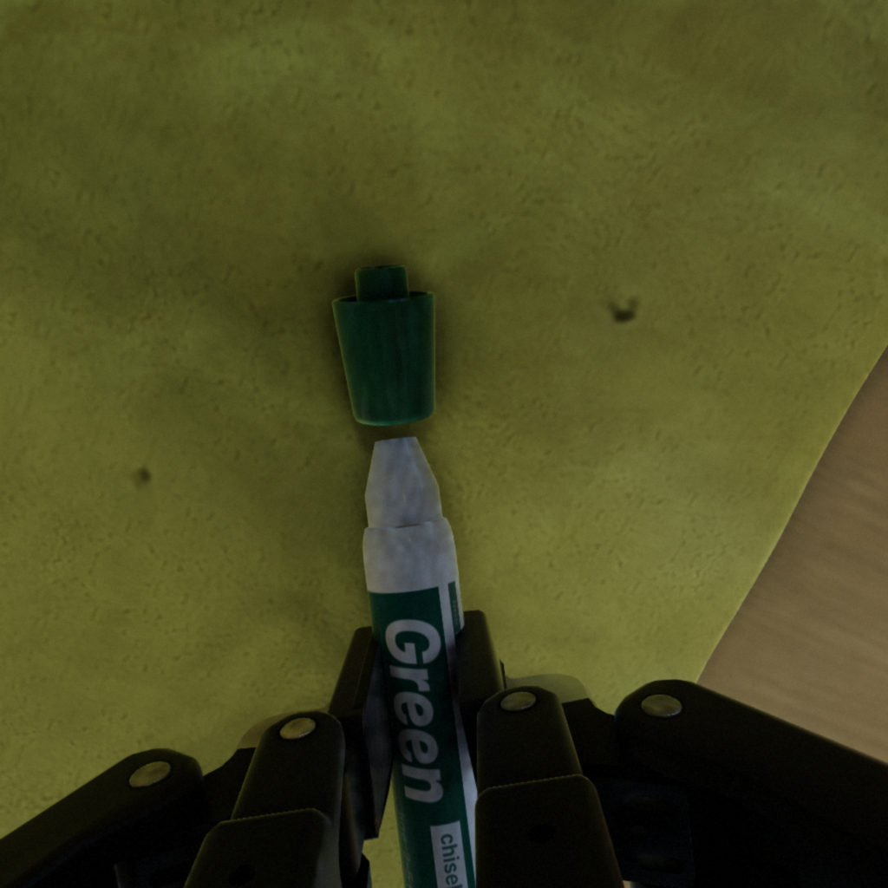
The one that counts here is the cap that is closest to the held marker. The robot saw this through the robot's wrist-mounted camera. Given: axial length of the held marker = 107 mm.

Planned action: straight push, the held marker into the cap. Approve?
No. Tilt the held marker's back end 20° to the far side, pivoting on its leading end. Shift the held marker 3.0 mm to the far side. Then slide it straight in.

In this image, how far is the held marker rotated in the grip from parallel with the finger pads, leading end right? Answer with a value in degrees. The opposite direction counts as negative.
0

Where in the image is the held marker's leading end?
(395, 439)

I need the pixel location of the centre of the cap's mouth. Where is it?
(394, 414)

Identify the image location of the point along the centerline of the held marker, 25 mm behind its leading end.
(411, 567)

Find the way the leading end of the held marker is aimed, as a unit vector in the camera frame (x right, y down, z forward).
[-0.12, -0.99, 0.03]

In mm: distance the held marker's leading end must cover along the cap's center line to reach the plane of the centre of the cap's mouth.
4.2 mm

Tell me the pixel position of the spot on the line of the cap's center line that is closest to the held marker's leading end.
(396, 434)

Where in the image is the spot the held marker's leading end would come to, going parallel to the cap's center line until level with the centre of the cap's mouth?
(393, 418)

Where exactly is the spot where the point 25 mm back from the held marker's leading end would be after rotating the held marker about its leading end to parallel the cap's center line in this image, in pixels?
(407, 554)
